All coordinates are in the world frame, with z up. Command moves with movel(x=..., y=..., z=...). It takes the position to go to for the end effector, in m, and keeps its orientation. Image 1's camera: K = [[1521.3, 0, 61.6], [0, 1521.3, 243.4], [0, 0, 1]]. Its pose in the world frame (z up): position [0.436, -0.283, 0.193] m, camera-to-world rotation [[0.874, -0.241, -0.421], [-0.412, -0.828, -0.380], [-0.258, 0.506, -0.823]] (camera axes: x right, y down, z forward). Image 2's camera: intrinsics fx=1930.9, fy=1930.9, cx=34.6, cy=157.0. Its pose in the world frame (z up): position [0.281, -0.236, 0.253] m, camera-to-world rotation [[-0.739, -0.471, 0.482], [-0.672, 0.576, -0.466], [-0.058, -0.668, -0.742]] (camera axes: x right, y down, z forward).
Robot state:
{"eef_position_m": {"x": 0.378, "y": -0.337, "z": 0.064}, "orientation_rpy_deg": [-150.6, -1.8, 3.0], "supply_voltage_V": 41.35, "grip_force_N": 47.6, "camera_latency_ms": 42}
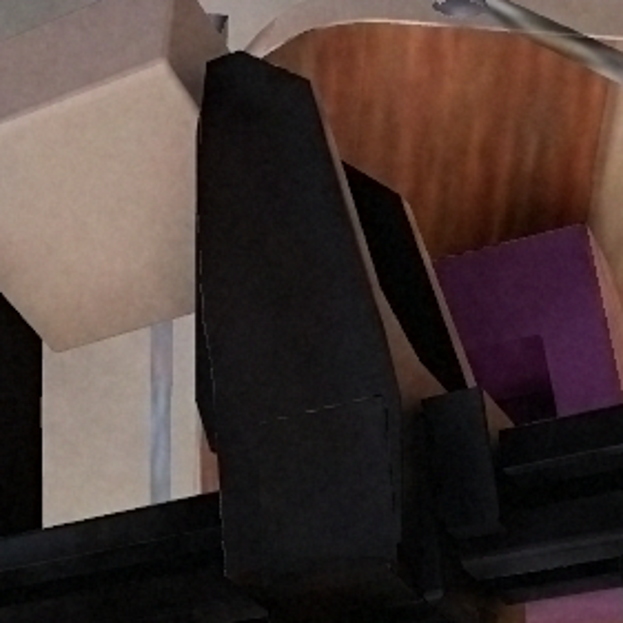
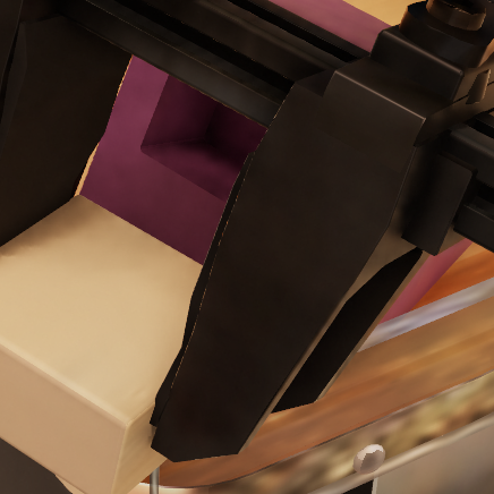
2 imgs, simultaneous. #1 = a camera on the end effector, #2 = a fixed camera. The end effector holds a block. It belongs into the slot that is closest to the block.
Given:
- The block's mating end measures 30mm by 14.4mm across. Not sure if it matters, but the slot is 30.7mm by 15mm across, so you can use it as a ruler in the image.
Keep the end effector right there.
movel(x=0.378, y=-0.337, z=0.064)

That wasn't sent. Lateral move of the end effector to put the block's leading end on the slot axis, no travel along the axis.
movel(x=0.392, y=-0.342, z=0.071)
